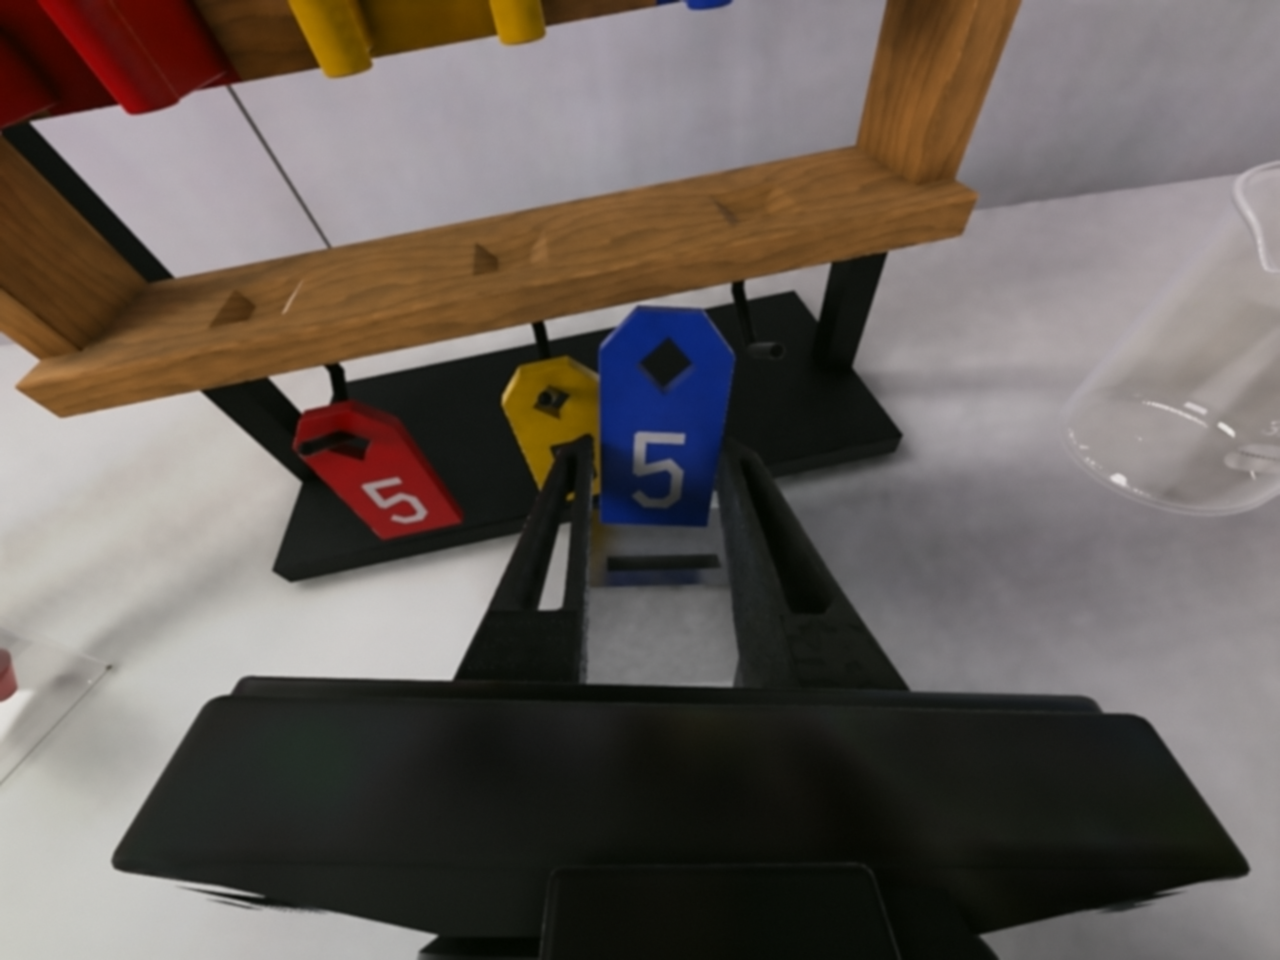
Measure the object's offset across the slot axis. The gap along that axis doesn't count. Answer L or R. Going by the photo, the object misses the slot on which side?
L
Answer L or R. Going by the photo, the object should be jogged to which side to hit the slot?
R
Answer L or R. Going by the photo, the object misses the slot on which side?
L
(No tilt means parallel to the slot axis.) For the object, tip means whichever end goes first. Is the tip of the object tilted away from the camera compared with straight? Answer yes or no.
yes
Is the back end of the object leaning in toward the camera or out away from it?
toward
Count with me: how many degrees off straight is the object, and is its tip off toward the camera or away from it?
4 degrees, away from the camera.
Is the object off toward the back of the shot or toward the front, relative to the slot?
Toward the back
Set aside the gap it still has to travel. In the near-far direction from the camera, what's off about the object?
It's too far from the camera.
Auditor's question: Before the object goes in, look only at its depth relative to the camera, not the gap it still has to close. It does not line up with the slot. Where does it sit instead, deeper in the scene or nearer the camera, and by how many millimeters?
Deeper in the scene, 9 mm
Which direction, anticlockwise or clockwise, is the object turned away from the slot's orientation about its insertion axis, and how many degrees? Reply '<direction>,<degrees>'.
clockwise,5
